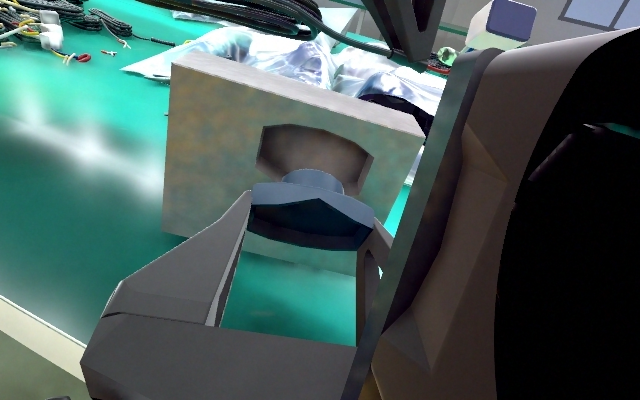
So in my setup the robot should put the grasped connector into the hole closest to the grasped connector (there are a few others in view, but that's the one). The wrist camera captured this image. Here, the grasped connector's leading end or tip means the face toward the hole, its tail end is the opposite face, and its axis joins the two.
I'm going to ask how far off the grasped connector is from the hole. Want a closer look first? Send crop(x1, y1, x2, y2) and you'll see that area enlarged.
crop(200, 60, 410, 270)
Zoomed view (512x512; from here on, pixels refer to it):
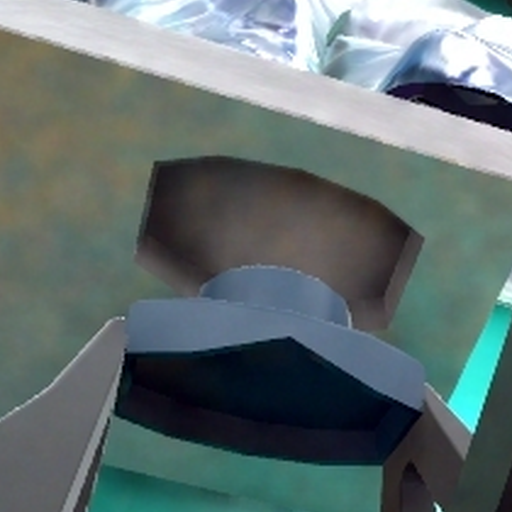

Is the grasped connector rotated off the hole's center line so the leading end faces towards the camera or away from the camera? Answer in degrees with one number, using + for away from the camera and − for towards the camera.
-22.2

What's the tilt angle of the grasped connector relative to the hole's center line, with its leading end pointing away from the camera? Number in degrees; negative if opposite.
-22.2

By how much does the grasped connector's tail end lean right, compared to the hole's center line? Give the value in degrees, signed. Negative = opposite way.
-0.2

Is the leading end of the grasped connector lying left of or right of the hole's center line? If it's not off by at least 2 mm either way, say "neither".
neither

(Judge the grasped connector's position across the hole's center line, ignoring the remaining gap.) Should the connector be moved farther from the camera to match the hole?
No

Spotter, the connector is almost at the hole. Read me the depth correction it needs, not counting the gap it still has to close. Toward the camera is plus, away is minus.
+2.5 mm

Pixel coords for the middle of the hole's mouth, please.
(277, 249)

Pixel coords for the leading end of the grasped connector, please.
(274, 304)

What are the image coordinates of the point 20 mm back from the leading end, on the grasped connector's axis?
(265, 396)

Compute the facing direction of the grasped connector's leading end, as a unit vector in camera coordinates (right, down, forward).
[0.06, -0.81, 0.59]

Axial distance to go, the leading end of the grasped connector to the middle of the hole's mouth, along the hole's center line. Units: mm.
17.9 mm

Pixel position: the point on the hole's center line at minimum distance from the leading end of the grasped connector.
(272, 292)

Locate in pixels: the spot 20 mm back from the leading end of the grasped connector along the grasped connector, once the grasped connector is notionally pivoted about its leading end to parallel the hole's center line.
(269, 364)
